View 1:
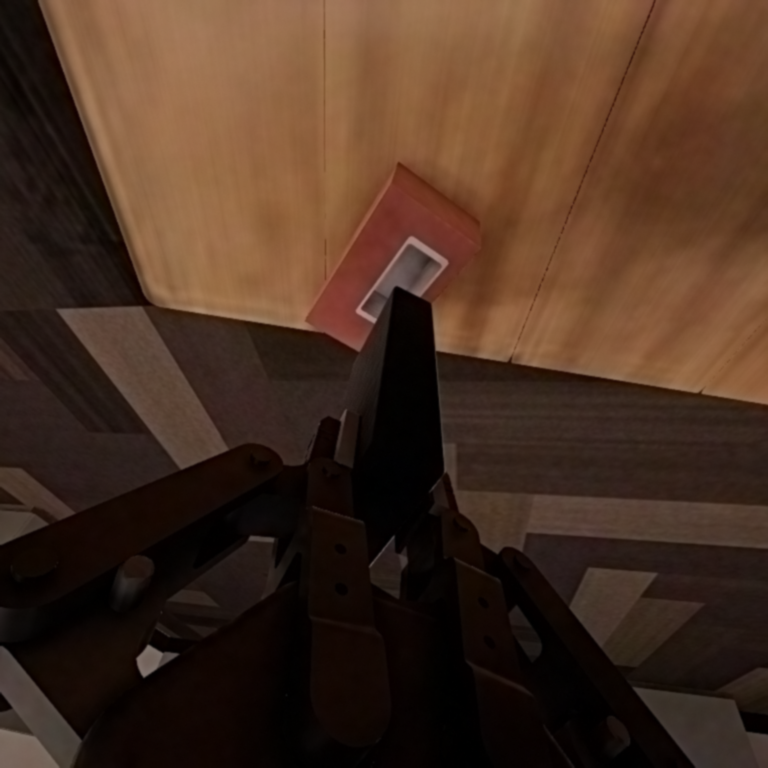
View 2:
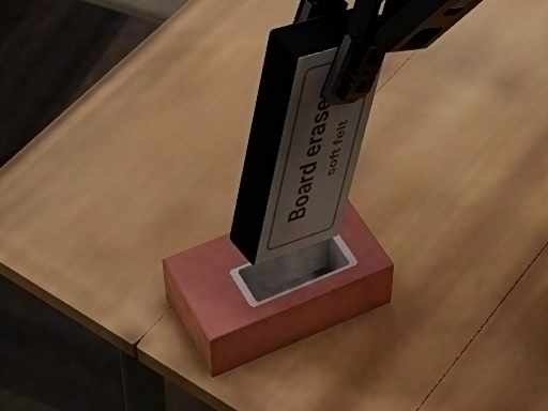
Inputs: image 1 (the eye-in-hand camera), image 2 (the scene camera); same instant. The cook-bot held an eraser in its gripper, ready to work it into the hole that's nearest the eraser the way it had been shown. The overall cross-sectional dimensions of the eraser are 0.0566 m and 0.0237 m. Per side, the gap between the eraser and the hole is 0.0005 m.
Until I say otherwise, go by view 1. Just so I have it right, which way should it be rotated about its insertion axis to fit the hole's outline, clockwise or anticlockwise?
Clockwise

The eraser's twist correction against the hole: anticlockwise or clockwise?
The twist correction is clockwise.

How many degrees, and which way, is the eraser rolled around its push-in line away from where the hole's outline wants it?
7° counterclockwise.

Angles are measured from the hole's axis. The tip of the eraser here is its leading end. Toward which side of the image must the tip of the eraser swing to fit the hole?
Right

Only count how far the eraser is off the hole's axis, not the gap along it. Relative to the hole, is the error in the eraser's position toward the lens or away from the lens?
Away from the lens

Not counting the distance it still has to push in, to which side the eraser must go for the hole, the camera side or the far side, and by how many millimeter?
To the camera side, 9.2 mm.

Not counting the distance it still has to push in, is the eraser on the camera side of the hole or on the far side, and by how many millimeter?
On the far side, 9.2 mm.

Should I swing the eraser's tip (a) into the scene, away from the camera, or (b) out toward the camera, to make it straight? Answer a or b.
b

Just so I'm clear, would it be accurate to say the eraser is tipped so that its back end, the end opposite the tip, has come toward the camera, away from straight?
Yes
